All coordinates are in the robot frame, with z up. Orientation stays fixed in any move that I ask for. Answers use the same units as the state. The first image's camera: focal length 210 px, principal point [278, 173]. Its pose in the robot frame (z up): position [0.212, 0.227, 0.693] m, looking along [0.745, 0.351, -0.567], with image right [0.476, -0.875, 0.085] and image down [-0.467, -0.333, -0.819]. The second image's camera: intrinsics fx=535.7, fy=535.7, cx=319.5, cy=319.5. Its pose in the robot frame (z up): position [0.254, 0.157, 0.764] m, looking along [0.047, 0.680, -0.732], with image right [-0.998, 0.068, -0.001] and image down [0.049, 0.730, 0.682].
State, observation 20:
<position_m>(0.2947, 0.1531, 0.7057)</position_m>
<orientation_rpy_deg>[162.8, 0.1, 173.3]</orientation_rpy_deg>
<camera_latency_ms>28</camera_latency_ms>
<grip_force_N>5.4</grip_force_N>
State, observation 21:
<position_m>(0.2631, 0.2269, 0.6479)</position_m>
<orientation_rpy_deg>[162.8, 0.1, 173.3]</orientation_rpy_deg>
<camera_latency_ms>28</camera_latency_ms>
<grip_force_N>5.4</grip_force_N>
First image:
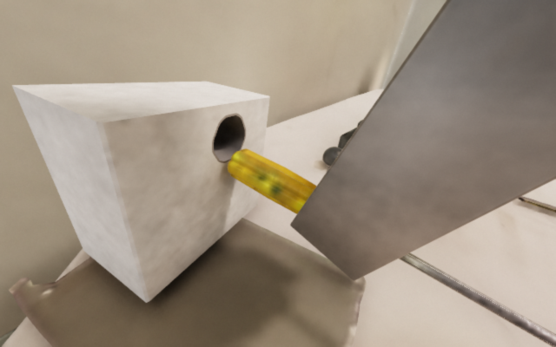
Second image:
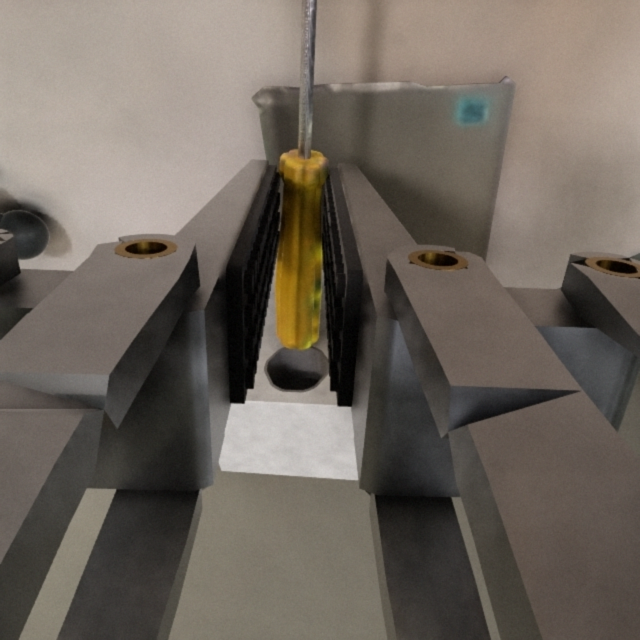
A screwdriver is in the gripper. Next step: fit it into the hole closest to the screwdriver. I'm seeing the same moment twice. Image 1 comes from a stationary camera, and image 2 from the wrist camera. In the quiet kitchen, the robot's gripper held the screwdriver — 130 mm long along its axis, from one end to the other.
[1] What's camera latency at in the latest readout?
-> 28 ms
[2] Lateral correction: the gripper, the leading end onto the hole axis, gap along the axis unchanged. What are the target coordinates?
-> (0.2632, 0.2269, 0.6566)
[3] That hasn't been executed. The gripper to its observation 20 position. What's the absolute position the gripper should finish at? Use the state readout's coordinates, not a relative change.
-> (0.2947, 0.1531, 0.7057)
